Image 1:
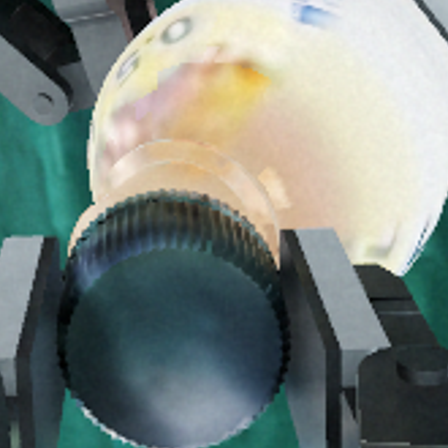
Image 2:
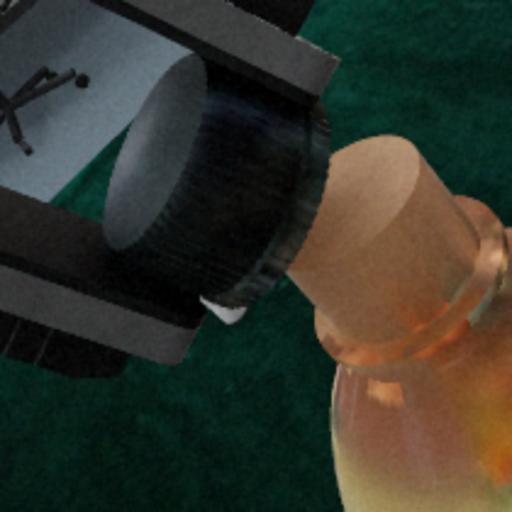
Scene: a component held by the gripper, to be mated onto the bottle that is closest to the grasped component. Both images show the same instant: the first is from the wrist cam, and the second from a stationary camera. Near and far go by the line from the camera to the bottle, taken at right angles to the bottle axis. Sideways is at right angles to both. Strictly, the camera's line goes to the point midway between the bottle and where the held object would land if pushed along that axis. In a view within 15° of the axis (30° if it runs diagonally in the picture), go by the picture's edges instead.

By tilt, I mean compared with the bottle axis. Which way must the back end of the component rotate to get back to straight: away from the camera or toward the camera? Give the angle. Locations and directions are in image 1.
Away from the camera, 17°
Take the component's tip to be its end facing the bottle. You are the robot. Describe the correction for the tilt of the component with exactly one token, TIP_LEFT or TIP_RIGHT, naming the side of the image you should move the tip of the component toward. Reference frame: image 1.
TIP_RIGHT
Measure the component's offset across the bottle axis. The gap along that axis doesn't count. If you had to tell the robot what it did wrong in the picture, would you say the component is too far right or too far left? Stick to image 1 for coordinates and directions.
I'd say it's too far right.
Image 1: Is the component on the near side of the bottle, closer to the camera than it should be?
Yes
